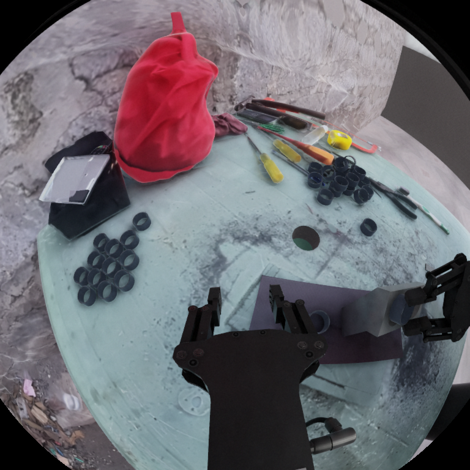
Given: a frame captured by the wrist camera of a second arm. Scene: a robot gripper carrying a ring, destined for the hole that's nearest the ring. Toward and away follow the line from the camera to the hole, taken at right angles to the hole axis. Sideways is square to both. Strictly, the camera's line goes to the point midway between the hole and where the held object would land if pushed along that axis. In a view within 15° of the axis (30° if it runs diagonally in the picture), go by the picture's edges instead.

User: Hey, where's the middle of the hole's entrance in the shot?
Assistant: (397, 312)
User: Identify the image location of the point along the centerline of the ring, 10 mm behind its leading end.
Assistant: (404, 310)
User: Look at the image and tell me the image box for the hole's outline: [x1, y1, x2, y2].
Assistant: [388, 297, 405, 326]
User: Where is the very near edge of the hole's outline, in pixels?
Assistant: (390, 309)
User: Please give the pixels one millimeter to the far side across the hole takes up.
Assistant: 0.4
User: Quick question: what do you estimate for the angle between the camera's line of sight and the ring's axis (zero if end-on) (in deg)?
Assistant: 63 degrees
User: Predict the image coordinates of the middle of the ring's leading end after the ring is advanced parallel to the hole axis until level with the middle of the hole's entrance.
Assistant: (397, 307)
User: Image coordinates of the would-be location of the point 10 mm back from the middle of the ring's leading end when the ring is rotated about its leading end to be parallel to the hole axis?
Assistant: (404, 310)
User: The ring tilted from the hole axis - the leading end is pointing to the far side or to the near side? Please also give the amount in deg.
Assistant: 0 degrees
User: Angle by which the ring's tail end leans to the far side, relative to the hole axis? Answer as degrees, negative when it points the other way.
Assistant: 0
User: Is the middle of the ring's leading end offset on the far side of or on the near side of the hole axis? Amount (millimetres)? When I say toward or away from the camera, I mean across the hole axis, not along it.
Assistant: Hard to tell from this view: probably between 10 mm to the near side and 2 mm to the far side. I'd look again from closer, or from another side.
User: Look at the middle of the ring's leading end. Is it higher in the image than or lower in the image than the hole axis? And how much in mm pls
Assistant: Higher, 4 mm
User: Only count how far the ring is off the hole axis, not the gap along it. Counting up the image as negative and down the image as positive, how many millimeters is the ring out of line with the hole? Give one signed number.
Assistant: -4 mm
